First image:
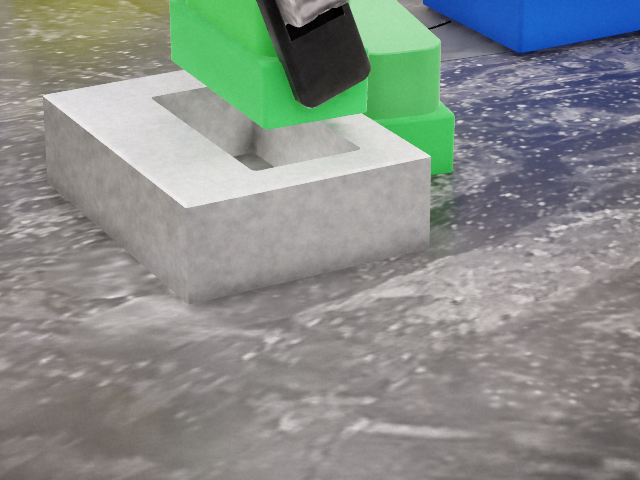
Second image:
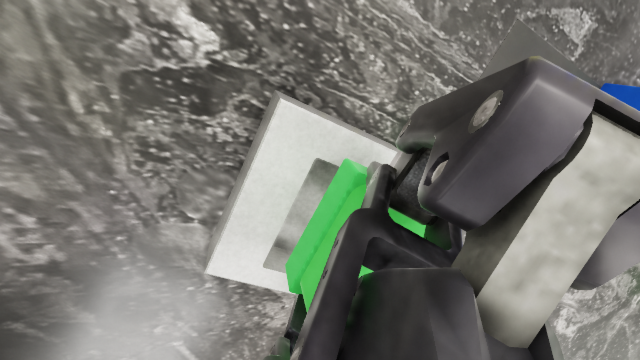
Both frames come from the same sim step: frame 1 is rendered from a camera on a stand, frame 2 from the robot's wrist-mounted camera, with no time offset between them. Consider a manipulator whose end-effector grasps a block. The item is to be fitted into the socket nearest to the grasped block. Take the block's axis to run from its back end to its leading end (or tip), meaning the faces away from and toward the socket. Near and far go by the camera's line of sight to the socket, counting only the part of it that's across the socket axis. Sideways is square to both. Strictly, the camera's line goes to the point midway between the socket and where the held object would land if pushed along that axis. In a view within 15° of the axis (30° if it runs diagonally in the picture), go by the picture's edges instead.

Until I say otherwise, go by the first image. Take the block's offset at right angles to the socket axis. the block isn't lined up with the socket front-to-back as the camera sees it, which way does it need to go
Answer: forward, toward the camera
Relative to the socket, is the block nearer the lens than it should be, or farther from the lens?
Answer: Farther
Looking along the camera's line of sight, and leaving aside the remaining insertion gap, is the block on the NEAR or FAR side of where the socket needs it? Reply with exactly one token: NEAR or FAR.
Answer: FAR
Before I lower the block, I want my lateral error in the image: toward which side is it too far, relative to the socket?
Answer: The right.
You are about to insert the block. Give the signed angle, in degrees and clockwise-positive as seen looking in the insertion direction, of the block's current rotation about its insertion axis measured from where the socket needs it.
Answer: +2°
